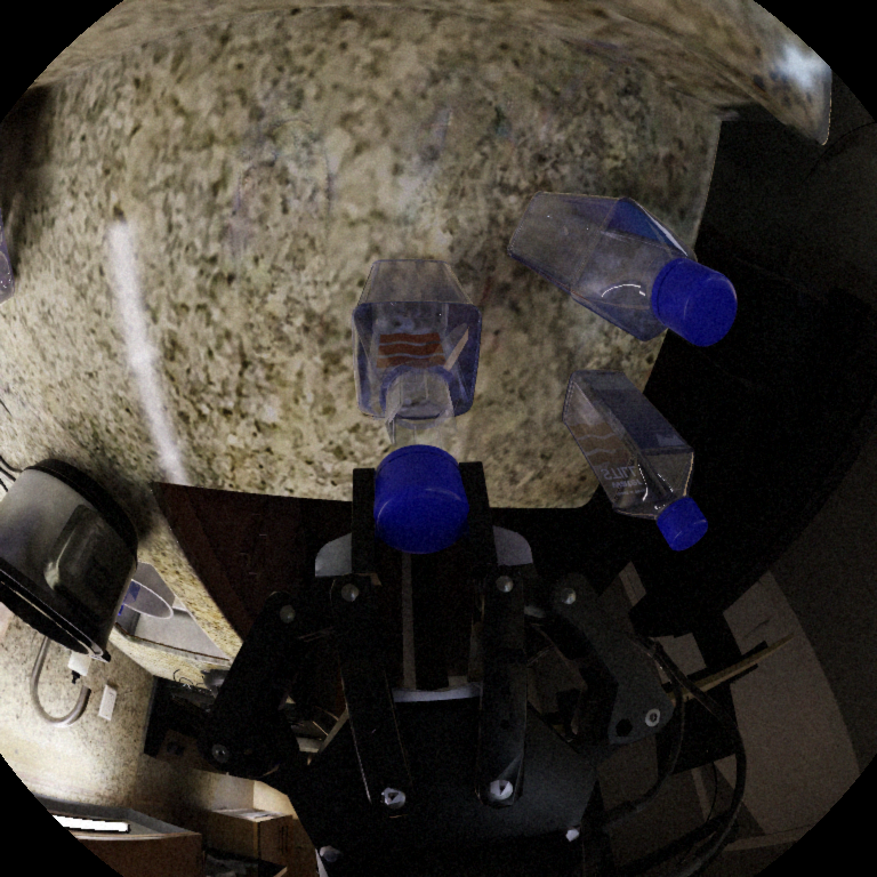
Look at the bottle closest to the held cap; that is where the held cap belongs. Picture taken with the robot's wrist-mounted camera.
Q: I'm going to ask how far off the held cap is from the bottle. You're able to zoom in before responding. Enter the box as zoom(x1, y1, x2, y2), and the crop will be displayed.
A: zoom(330, 350, 530, 550)
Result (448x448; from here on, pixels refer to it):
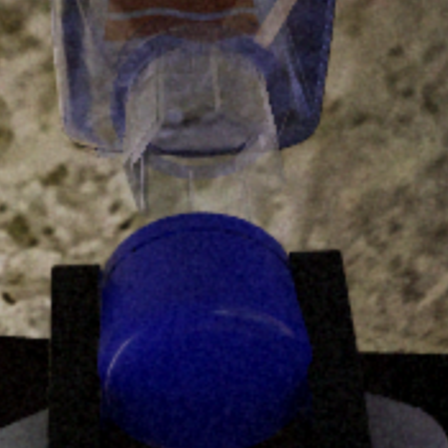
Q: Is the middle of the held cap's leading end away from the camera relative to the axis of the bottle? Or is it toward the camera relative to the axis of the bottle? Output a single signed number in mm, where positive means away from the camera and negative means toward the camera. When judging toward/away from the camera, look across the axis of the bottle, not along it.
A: 15.9
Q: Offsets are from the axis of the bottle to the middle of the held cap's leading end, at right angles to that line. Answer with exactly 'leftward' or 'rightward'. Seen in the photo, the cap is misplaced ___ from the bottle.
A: leftward
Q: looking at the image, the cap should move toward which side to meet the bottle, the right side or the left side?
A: the right side
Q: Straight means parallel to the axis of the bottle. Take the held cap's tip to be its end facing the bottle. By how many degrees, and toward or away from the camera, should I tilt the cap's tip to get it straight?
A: 5 degrees, toward the camera.
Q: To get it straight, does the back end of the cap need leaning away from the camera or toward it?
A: Away from the camera
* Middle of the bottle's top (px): (205, 175)
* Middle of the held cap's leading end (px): (198, 294)
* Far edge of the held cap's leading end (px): (204, 365)
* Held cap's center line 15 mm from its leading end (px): (204, 358)
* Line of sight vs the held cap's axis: 39°
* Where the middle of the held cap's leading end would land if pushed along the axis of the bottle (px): (195, 252)
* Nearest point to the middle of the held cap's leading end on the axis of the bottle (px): (209, 215)
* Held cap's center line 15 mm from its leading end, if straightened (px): (203, 364)
